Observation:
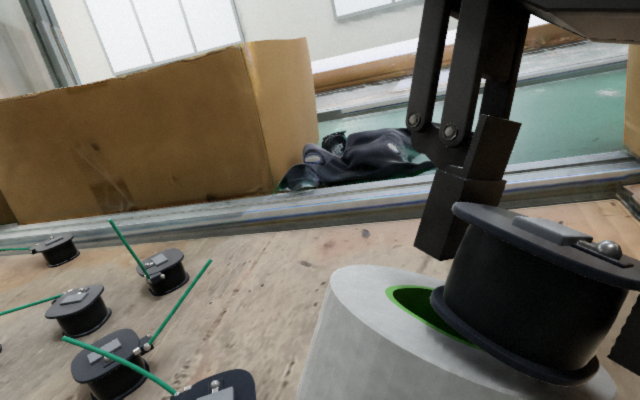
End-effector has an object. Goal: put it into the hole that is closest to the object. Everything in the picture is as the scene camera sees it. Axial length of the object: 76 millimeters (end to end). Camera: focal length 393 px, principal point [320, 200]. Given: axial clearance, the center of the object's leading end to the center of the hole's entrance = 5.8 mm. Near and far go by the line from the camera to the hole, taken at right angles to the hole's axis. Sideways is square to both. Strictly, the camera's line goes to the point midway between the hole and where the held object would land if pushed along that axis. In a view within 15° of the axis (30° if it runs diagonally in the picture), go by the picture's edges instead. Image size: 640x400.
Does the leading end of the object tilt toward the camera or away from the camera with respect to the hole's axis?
Away
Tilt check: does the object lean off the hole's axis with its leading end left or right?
Left
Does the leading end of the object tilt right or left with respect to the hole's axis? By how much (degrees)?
Left, 4.1 degrees
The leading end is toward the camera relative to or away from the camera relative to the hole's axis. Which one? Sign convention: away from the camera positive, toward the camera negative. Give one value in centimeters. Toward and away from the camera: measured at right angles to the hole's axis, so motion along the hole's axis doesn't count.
-1.63
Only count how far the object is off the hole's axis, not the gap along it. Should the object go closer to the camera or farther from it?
Farther
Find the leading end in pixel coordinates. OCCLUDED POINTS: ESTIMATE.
[507, 329]
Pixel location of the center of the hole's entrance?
[459, 315]
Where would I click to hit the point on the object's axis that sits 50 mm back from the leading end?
[619, 90]
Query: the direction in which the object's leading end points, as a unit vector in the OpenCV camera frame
[-0.29, 0.93, 0.23]
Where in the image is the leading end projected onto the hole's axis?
[466, 294]
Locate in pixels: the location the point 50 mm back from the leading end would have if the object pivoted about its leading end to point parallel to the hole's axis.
[592, 92]
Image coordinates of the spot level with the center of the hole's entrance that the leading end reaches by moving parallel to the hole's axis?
[499, 354]
